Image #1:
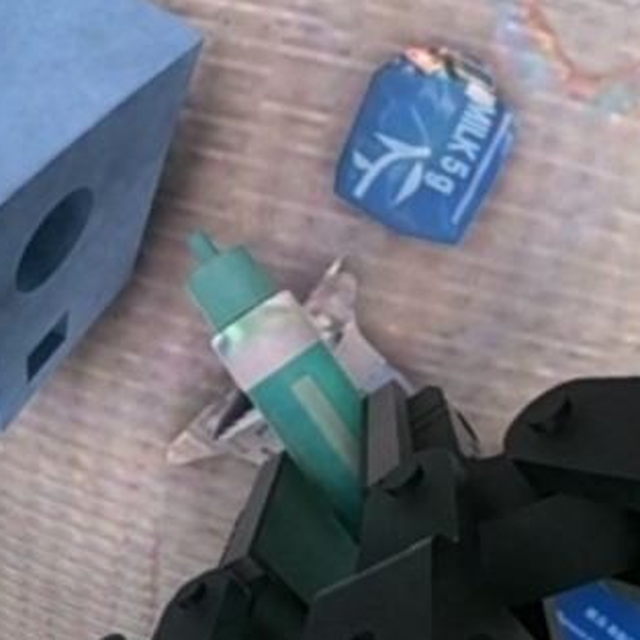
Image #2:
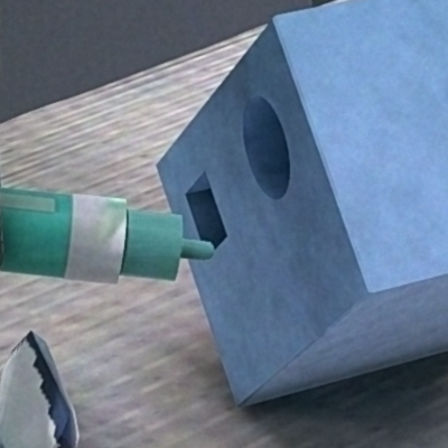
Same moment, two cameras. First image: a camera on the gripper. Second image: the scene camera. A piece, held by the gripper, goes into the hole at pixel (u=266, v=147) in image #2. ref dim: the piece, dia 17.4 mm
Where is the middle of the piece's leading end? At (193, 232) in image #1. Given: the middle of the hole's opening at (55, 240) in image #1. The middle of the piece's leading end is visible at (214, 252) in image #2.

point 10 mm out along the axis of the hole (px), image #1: (100, 272)
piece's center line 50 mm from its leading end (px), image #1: (347, 455)
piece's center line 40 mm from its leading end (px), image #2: (17, 231)
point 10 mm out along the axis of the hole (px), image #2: (222, 157)
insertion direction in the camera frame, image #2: [0.88, -0.22, 0.41]
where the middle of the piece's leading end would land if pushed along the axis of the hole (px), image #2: (294, 232)
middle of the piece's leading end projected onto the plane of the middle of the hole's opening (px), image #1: (116, 182)
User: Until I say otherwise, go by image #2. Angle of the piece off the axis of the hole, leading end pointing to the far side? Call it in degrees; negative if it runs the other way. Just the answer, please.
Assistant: -14
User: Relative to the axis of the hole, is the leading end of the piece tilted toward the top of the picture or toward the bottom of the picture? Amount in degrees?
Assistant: down, 19°
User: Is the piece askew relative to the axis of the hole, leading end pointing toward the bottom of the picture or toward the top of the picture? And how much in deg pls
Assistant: down, 19°
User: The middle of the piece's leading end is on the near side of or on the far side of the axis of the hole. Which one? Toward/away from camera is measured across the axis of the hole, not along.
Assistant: near side
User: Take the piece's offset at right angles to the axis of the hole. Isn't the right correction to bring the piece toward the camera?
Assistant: No
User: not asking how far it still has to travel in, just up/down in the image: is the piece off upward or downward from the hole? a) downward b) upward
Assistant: a
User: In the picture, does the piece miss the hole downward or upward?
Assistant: It misses downward in the picture.
